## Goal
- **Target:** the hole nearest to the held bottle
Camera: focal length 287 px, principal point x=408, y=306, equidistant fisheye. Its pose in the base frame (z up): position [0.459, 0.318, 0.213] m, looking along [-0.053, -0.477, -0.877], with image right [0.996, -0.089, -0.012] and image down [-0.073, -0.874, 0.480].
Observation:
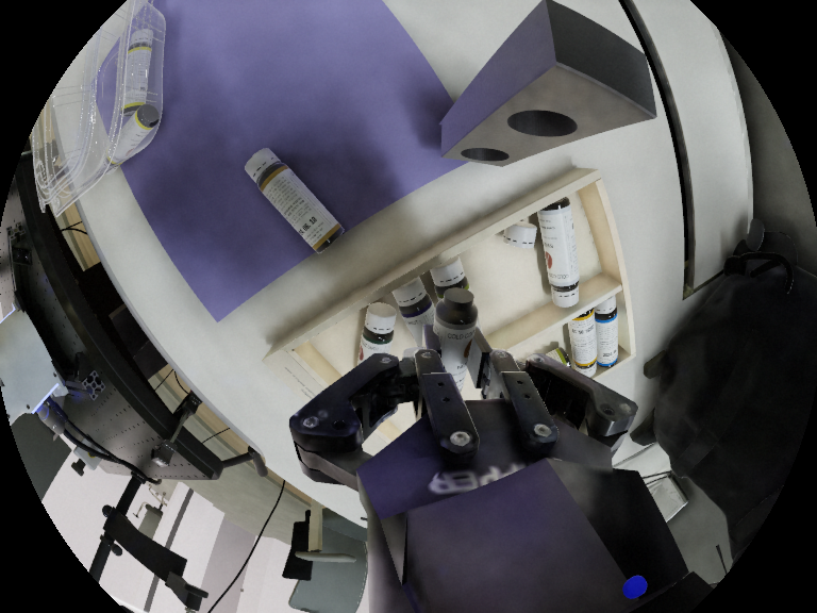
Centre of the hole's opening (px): x=485, y=155
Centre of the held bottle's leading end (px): x=459, y=294
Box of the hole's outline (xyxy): [460, 147, 509, 161]
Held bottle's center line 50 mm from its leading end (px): x=448, y=364
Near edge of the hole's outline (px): x=485, y=148
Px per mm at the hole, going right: 2.0
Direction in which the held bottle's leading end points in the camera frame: [0.03, -0.85, -0.53]
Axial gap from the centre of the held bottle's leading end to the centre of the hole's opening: 73.4 mm
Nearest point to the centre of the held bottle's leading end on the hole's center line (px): x=475, y=297
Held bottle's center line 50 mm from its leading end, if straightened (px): x=449, y=379
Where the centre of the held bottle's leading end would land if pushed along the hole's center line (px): x=468, y=154
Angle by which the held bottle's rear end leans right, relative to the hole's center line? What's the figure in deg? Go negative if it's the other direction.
-3
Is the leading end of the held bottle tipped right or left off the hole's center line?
Right
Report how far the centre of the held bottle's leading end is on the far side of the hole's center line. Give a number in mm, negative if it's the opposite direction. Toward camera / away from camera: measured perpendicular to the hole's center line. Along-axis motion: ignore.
+1.3
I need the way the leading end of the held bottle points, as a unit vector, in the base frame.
[0.12, 0.99, 0.06]
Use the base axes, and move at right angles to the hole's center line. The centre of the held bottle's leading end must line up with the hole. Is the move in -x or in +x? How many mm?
+x, 8.1 mm
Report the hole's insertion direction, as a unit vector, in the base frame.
[0.13, 0.96, -0.23]
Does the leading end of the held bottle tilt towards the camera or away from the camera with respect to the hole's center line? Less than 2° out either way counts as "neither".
Towards
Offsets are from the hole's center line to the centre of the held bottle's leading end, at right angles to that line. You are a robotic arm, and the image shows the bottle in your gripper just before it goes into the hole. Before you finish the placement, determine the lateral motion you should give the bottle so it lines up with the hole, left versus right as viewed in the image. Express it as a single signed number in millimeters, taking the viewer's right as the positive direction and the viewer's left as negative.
+8.6 mm
